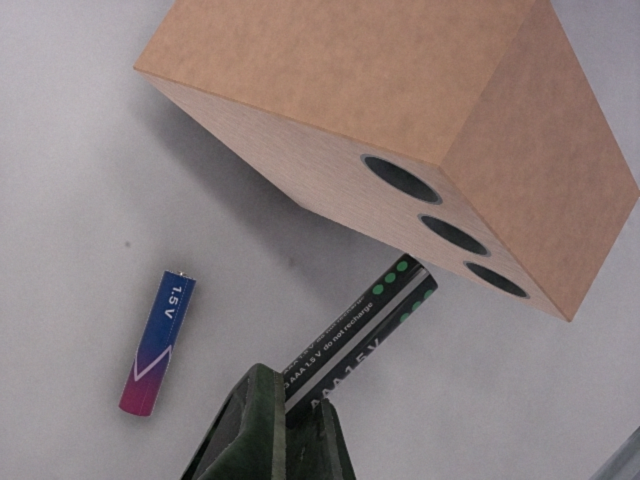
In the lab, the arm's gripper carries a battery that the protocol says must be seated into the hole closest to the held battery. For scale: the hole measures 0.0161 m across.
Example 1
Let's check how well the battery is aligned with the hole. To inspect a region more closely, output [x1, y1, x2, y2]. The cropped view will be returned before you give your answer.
[210, 140, 550, 480]
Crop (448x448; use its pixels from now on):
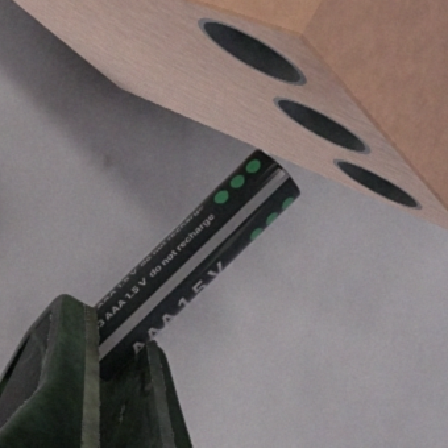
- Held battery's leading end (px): (280, 169)
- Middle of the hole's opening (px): (321, 125)
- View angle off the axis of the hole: 78°
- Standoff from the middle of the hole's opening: 10 mm
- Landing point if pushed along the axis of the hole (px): (310, 117)

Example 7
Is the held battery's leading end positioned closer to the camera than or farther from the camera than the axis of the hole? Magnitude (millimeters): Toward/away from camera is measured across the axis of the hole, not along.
Closer, 2 mm

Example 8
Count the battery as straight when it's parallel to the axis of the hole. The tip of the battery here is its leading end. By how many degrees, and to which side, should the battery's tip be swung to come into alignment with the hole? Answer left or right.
16 degrees, left

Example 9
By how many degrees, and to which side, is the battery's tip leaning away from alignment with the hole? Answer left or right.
16 degrees, right
